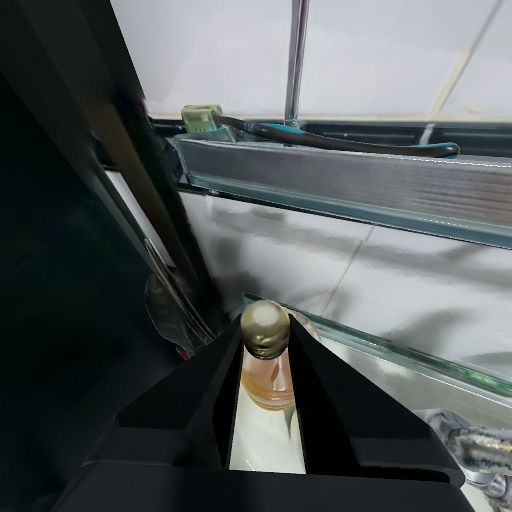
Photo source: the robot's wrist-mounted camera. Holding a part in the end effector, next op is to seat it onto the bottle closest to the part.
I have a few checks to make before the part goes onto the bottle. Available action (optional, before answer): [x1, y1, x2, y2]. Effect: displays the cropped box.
[190, 280, 330, 420]
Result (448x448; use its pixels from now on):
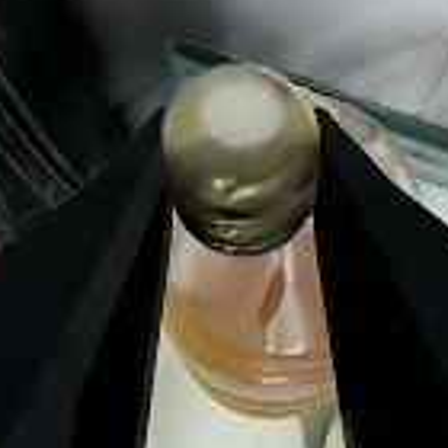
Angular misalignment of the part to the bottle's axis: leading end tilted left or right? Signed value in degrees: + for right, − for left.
+1
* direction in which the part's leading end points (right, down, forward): [0.04, 0.71, 0.70]
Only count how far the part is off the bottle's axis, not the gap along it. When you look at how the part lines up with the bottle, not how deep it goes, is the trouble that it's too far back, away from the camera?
No
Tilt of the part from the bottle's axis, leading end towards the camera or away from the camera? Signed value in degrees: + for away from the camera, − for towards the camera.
-1
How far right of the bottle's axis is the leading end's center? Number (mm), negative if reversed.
-9
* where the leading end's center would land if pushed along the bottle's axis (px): (242, 183)
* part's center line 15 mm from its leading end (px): (241, 141)
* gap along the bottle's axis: 5 mm
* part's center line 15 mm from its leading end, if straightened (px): (242, 142)
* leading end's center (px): (242, 174)
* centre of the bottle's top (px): (293, 134)
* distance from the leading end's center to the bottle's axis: 15 mm
